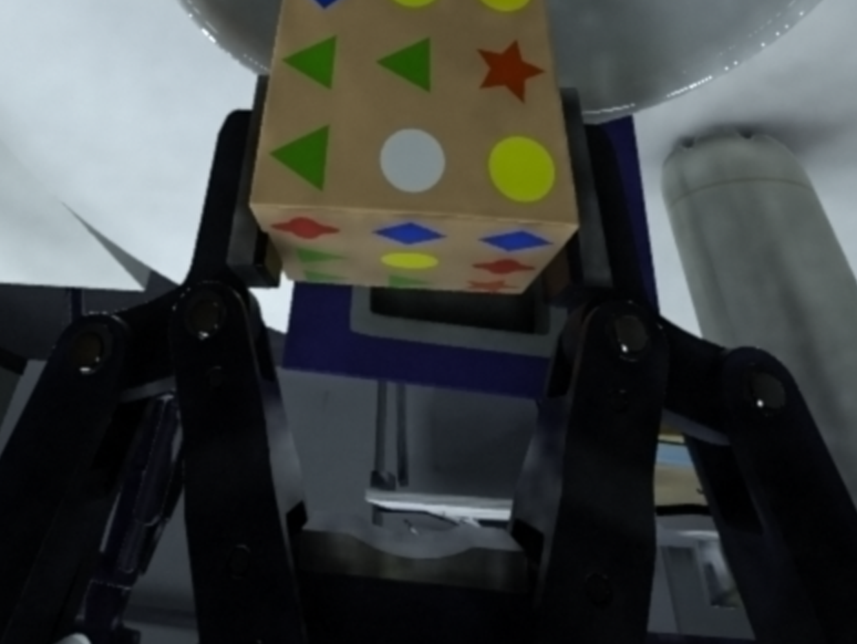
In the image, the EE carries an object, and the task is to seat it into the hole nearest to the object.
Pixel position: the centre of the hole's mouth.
[461, 225]

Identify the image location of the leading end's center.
[405, 171]

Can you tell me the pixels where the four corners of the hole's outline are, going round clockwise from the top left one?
[383, 129], [541, 149], [551, 336], [368, 314]

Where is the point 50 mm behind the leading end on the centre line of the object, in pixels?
[409, 75]

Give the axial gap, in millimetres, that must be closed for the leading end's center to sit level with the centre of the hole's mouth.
59.7 mm

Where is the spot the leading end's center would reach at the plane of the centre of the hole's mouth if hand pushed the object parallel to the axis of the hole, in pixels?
[378, 213]

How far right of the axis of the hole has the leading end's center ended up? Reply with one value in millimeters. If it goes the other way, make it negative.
-27.8

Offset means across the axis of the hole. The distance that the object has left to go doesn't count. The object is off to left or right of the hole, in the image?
Left

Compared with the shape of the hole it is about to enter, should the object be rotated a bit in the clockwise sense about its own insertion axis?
Yes

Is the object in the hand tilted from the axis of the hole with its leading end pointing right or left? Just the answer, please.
Right

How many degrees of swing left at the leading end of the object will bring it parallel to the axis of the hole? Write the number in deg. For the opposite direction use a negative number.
7

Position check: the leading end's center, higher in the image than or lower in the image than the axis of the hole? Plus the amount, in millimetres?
Higher, 3.4 mm

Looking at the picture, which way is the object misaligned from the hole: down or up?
Up

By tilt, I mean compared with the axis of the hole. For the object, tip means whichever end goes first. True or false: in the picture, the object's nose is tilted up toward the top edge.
False

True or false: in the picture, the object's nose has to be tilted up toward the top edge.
True

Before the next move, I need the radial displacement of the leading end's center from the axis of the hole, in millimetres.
28.0 mm
